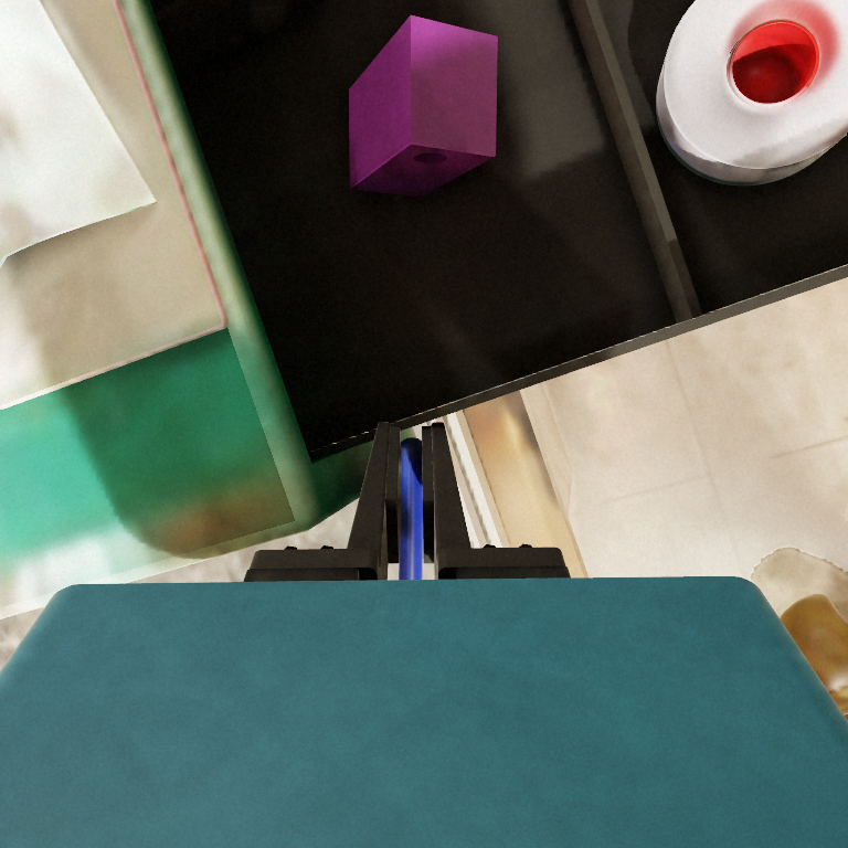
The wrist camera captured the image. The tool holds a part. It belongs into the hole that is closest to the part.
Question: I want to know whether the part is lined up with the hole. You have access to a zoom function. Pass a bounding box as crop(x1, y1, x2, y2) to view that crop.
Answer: crop(220, 10, 710, 500)
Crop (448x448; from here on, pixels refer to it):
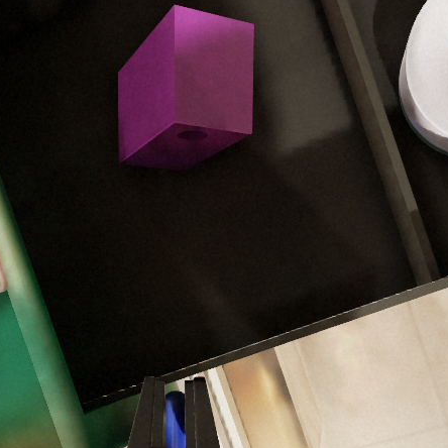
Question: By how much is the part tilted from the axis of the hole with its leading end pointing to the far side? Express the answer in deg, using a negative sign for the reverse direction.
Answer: -3
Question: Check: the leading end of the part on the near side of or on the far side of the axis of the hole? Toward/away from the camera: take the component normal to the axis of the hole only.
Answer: far side
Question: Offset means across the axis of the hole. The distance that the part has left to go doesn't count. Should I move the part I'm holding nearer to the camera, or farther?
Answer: I should move it nearer.
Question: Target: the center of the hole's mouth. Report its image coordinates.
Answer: (192, 135)
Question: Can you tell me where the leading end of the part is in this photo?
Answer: (176, 391)
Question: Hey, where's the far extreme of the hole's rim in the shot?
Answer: (192, 140)
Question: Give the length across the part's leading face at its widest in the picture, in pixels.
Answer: 21 px
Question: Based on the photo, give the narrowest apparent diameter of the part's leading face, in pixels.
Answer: 4 px
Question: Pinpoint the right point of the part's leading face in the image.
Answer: (186, 391)
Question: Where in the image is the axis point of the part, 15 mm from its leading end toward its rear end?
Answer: (175, 431)
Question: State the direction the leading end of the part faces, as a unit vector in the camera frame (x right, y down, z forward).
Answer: [0.02, -0.99, -0.16]
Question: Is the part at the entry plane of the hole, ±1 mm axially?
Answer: no
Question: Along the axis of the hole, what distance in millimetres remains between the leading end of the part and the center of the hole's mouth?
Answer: 88.4 mm
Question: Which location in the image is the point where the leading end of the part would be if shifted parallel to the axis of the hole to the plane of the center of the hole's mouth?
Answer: (176, 138)
